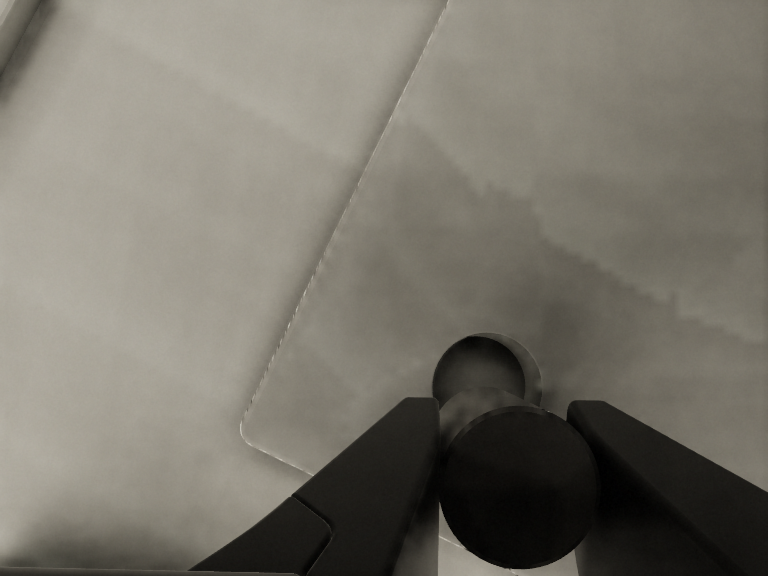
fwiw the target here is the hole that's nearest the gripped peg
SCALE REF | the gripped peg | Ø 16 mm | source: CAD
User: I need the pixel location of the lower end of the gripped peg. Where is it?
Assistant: (484, 439)
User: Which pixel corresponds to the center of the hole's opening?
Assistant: (487, 387)
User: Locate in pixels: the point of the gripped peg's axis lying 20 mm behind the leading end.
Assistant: (495, 454)
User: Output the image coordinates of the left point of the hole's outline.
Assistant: (432, 387)
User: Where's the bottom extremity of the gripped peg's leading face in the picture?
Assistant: (484, 492)
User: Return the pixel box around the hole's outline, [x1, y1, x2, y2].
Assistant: [433, 333, 541, 442]
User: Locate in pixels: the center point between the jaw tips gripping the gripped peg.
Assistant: (493, 441)
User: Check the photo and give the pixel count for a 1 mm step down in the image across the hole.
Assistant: 6.5
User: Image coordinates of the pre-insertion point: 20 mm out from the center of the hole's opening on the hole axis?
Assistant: (509, 391)
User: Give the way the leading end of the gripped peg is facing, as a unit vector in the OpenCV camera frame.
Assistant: [0.04, 0.07, 1.00]
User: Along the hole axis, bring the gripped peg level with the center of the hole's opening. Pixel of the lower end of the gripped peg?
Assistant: (483, 438)
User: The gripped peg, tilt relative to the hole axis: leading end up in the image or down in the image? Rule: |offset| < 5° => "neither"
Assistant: neither
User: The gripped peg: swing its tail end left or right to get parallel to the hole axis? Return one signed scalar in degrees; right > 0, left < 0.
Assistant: 4
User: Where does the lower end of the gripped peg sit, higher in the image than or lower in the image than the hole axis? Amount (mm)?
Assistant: 7.8 mm lower
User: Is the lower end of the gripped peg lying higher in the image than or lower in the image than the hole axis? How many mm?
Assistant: 7.8 mm lower
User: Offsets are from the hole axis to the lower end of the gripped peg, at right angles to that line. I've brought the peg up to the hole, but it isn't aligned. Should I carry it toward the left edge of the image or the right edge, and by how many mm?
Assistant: The right edge, 0.8 mm
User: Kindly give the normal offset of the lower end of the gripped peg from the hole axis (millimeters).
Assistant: 7.8
